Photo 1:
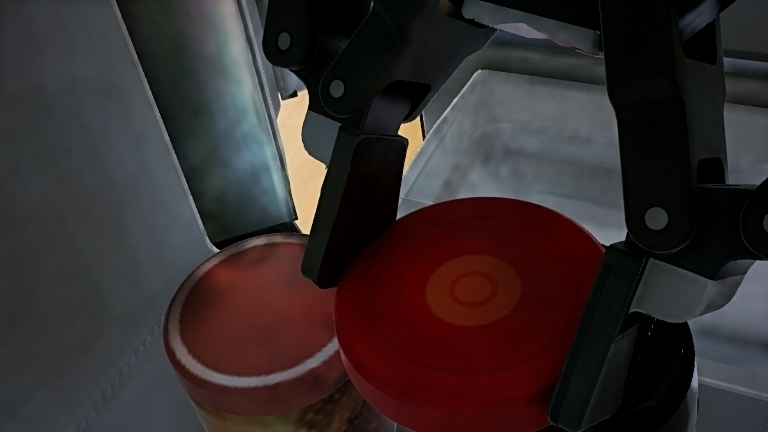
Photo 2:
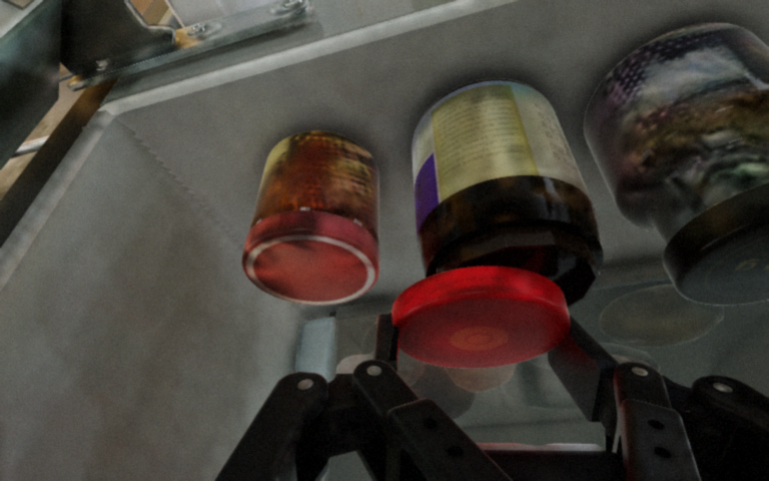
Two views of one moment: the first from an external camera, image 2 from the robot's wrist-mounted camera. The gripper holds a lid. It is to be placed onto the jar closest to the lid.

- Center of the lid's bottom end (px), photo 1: [477, 321]
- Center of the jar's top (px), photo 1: [551, 321]
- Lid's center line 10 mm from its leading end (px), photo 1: [473, 292]
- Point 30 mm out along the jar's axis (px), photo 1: [550, 229]
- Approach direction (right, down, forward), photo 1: [0.14, 0.72, 0.68]
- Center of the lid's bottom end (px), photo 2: [475, 311]
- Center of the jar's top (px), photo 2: [514, 291]
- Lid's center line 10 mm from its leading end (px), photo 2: [478, 336]
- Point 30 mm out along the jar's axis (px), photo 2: [533, 372]
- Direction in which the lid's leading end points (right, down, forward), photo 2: [0.02, -0.80, 0.60]
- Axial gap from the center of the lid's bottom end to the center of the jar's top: 3 mm
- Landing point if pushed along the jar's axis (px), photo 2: [474, 305]
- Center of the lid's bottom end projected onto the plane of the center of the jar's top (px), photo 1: [478, 328]

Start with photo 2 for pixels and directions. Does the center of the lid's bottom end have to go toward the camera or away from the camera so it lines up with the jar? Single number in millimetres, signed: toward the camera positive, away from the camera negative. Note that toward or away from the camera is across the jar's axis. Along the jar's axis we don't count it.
7

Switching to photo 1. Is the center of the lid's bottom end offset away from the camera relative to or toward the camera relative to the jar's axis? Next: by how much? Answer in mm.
Toward, 1 mm

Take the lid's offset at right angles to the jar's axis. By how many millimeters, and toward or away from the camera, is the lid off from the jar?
1 mm toward the camera.
